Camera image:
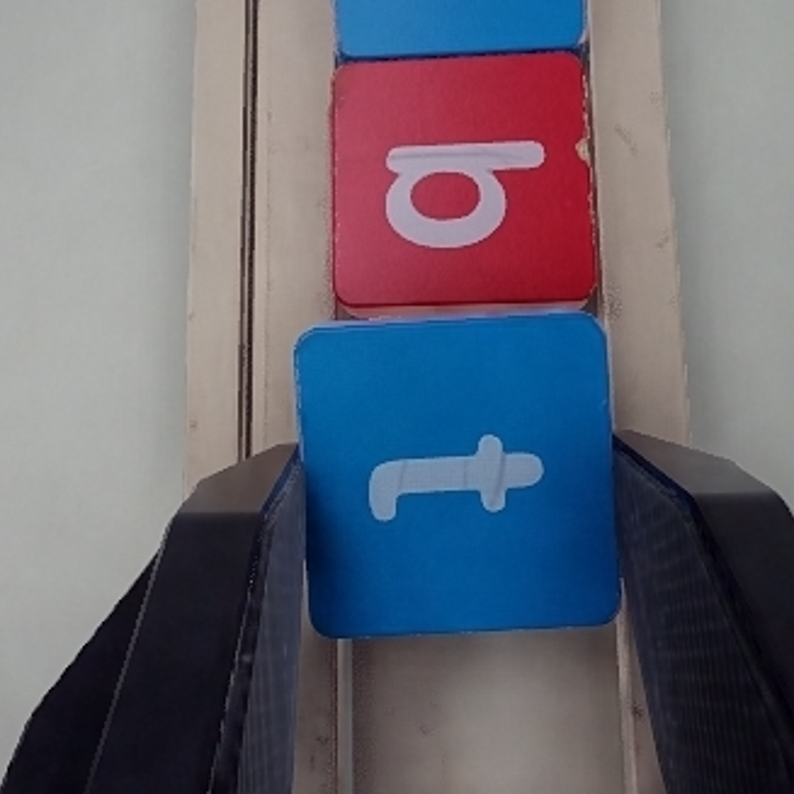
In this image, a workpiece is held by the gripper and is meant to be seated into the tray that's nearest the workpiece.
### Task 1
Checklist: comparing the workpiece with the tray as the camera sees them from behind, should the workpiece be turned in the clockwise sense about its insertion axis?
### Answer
Yes

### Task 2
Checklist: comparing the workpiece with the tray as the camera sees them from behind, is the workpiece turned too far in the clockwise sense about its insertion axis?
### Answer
No

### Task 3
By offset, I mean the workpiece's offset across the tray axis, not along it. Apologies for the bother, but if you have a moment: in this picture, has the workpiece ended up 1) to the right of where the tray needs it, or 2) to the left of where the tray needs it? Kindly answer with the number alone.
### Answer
2

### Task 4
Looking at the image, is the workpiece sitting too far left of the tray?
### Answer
Yes

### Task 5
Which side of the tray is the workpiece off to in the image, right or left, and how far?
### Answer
Left, 2.3 mm

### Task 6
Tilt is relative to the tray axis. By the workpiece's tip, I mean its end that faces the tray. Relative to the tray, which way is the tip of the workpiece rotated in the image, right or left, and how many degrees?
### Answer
Left, 4 degrees

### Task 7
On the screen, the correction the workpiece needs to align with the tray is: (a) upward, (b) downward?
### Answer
(b) downward

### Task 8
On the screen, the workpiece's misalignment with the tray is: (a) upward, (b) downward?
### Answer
(a) upward

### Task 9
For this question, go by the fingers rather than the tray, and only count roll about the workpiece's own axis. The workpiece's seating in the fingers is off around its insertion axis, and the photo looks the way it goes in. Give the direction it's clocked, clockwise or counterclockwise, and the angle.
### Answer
counterclockwise, 2°

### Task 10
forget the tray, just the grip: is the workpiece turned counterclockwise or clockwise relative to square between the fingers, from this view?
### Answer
counterclockwise

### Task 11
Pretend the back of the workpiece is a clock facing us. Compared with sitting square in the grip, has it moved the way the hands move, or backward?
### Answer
It has moved backward, 2°.

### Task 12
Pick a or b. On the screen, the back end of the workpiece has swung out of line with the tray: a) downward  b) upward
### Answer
a
